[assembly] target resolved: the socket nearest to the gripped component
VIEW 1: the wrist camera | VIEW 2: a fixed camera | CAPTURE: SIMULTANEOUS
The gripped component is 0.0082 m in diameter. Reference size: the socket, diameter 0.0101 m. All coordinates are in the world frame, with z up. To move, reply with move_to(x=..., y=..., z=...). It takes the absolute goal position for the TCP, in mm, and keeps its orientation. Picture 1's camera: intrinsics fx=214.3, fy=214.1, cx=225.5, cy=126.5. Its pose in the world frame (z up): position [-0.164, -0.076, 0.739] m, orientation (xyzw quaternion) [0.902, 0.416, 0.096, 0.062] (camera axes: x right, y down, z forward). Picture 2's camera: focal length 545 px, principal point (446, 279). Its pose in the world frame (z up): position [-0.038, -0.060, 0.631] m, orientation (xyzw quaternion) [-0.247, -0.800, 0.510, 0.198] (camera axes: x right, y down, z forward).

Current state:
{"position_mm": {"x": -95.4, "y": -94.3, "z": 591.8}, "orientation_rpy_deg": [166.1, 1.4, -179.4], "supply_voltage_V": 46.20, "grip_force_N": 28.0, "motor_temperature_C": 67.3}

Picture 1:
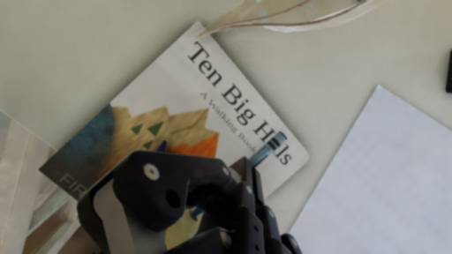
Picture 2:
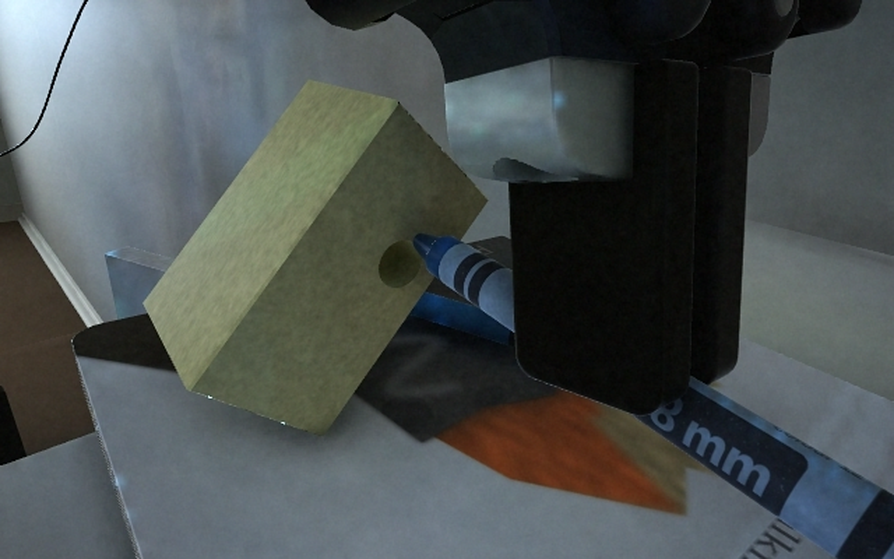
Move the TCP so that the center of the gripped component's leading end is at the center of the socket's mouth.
move_to(x=-92.8, y=-95.8, z=586.4)
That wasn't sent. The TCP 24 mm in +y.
move_to(x=-95.4, y=-70.3, z=591.8)
